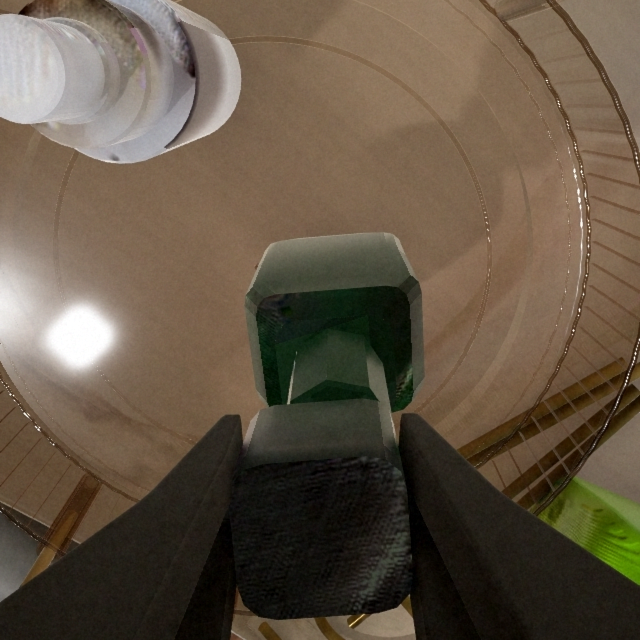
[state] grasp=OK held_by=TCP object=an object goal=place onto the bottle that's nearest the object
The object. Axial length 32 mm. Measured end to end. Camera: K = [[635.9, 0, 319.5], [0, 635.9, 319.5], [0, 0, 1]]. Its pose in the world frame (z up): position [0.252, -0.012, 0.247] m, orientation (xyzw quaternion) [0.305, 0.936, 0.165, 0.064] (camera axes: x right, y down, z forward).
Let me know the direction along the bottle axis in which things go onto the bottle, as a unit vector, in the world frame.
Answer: [0.00, 0.00, -1.00]
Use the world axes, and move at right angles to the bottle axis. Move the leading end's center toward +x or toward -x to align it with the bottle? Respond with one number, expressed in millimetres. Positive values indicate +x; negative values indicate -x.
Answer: -5.6
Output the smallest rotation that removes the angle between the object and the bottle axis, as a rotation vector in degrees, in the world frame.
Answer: [-11, 8, 0]
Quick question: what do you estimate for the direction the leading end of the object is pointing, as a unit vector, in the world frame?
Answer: [0.14, 0.20, -0.97]
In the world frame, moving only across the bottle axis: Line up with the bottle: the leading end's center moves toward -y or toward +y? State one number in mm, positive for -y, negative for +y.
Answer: +3.1
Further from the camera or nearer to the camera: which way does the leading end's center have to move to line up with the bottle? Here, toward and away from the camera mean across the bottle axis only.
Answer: Nearer
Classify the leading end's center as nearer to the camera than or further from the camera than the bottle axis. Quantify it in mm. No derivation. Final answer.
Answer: 5.8 mm further
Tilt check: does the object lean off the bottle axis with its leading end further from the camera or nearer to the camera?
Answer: Further
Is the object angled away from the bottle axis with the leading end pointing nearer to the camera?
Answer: No
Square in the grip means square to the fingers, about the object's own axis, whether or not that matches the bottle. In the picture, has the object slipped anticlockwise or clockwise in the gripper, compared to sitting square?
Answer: anticlockwise
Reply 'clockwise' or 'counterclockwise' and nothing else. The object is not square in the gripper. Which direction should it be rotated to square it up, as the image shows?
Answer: clockwise
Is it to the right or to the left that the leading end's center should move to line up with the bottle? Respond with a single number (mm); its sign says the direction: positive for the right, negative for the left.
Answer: +2.7
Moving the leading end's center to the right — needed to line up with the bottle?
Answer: Yes
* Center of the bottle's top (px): (337,429)
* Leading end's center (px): (324,469)
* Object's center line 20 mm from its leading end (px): (322,508)
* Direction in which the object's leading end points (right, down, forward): [0.02, -0.11, 0.99]
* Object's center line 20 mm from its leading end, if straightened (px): (322,533)
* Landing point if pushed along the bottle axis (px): (324,452)
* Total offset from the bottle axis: 6.3 mm
